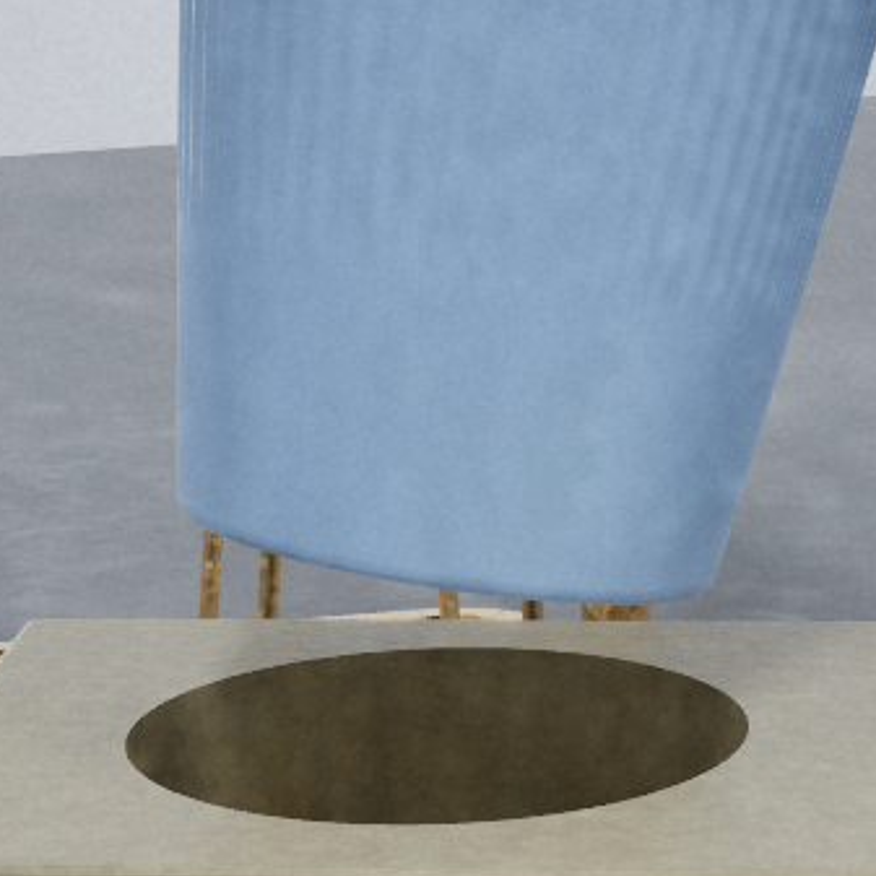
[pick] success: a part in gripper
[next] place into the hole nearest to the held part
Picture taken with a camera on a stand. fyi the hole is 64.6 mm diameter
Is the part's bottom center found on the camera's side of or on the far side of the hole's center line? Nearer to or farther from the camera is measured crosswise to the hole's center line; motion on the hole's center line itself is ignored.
far side
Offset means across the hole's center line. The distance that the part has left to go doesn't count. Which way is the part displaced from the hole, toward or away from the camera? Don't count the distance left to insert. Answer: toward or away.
away
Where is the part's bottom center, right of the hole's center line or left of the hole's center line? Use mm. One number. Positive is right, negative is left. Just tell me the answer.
1.4
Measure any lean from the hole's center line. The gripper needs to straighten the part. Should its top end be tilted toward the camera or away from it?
toward
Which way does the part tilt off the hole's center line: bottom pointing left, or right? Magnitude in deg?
left, 10 degrees
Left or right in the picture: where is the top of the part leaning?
Right
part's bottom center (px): (444, 548)
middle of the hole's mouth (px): (436, 731)
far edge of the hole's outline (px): (434, 648)
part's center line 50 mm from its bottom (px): (517, 68)
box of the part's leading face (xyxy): [175, 493, 711, 608]
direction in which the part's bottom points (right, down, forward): [-0.15, 0.97, 0.20]
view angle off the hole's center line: 74 degrees
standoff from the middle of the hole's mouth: 17.9 mm
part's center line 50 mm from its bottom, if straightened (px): (428, 68)
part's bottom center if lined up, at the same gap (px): (430, 564)
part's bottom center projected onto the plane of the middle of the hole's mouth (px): (449, 713)
